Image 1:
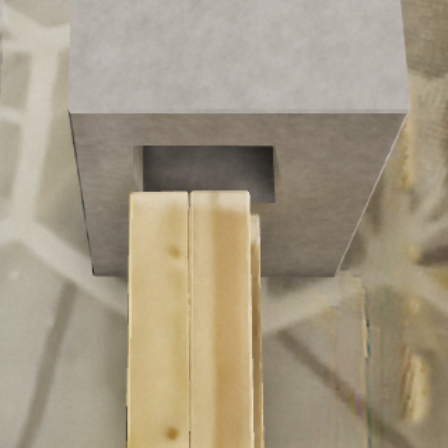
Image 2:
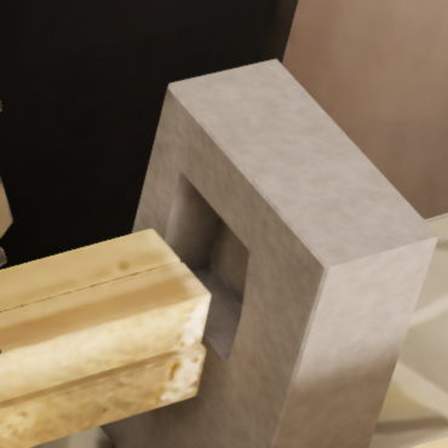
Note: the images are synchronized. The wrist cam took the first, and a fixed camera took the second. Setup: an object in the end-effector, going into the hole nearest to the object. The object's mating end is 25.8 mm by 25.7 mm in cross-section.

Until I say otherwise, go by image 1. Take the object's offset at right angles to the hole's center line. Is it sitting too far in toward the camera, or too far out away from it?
Too far out away from it

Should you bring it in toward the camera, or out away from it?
In toward the camera

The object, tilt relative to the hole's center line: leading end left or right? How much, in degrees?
0°

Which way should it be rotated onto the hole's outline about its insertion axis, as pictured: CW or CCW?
CW

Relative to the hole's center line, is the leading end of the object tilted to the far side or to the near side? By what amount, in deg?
1° to the near side

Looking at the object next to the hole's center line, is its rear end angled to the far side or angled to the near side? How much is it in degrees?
1° to the far side

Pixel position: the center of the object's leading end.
(196, 211)

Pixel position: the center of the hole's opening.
(207, 175)

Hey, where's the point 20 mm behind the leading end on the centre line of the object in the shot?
(196, 307)

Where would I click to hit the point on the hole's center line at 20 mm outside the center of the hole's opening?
(209, 273)

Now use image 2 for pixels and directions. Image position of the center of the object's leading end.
(176, 310)

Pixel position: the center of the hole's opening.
(204, 267)

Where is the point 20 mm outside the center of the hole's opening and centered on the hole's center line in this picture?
(122, 290)

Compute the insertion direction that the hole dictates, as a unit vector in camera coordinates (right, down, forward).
[0.79, -0.21, 0.58]

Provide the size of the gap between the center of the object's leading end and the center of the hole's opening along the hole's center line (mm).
2.7

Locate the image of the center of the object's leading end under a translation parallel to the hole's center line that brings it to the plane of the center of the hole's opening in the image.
(187, 307)

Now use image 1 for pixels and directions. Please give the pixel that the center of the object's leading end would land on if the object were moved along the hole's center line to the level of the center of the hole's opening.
(196, 199)
